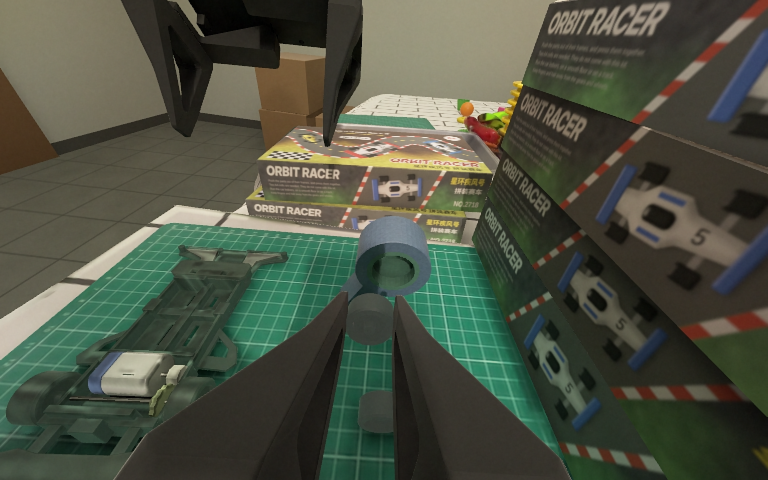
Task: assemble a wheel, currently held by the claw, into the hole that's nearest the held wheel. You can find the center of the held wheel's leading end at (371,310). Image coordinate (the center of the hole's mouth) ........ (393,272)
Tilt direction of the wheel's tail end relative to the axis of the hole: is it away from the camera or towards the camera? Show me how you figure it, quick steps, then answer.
If it were straight, the wheel would be seen about 52° from end-on
It's seen about 41° from end-on
Its tail end leans 52 - 41 = 11° towards the camera, so its leading end points away from the camera
Answer: towards
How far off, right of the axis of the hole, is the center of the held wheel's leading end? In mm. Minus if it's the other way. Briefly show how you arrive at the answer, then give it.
Leading end at (371,310), hole at (393,272)
Gap along the axis ≈ 29.0 mm
Pushed straight in, it lands at (373,267)
Its miss has a component of 19.3 px left
Scale that way ≈ 1.83 px/mm
Offset = 19.3 / 1.83 = 10.5 mm
Answer: -10.5
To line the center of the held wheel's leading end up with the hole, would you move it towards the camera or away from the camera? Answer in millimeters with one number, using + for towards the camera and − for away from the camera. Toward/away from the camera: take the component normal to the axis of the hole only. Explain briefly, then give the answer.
Leading end at (371,310), hole at (393,272)
Gap along the axis ≈ 29.0 mm
Pushed straight in, it lands at (373,267)
Its miss has a component of 4.4 px towards the camera
Scale that way ≈ 1.33 px/mm
Offset = 4.4 / 1.33 = 3.3 mm
Answer: -3.3
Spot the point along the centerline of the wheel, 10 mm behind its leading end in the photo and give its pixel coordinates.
(369,326)
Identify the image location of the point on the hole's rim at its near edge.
(393,255)
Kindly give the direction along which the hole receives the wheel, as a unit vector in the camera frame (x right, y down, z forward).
[0.02, -0.61, 0.79]
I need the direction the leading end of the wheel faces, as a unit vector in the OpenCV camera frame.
[0.01, -0.44, 0.90]
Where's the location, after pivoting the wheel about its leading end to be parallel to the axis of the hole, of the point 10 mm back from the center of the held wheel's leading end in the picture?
(369,330)
